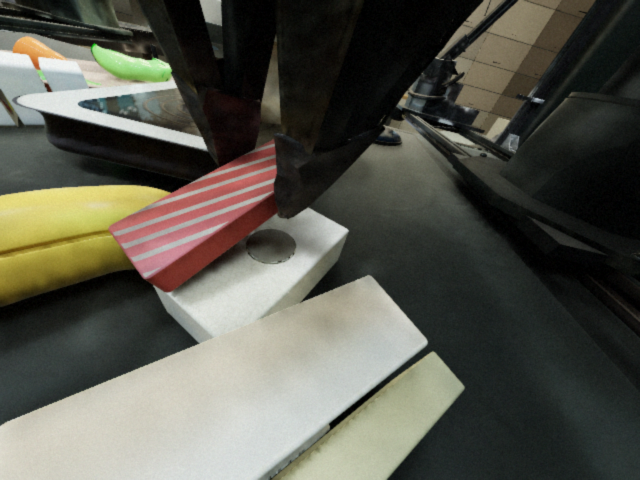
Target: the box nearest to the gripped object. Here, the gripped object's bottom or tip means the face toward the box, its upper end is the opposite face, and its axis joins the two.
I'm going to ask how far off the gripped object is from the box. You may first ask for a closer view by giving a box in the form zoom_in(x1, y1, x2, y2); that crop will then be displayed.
zoom_in(0, 20, 380, 400)
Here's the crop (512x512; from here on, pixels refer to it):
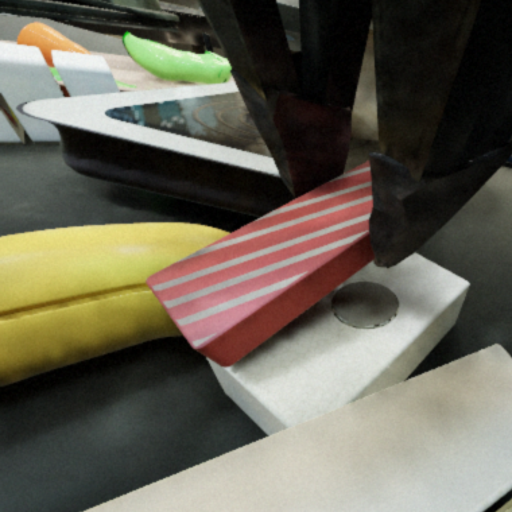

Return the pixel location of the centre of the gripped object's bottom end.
(338, 243)

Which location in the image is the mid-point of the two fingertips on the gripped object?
(348, 236)

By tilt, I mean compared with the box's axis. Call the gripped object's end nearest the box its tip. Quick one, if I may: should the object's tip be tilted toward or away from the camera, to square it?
Toward

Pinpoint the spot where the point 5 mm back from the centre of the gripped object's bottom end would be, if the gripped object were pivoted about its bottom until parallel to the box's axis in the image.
(337, 226)

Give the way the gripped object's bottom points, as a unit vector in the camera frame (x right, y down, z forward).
[0.00, 0.59, 0.81]

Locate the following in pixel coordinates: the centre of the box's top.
(366, 302)

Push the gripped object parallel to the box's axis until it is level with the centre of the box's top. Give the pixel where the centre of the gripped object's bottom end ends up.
(338, 278)

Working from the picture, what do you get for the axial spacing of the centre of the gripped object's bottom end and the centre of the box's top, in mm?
12.5

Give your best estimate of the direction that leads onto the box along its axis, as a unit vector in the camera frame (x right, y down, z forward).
[-0.20, 0.74, 0.64]

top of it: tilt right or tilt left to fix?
right

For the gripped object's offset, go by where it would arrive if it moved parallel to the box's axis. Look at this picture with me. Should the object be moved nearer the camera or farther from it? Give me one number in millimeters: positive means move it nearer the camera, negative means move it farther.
+10.3 mm

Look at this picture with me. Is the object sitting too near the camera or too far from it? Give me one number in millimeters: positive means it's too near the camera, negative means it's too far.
-10.3 mm

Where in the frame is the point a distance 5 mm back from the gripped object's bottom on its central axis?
(333, 228)
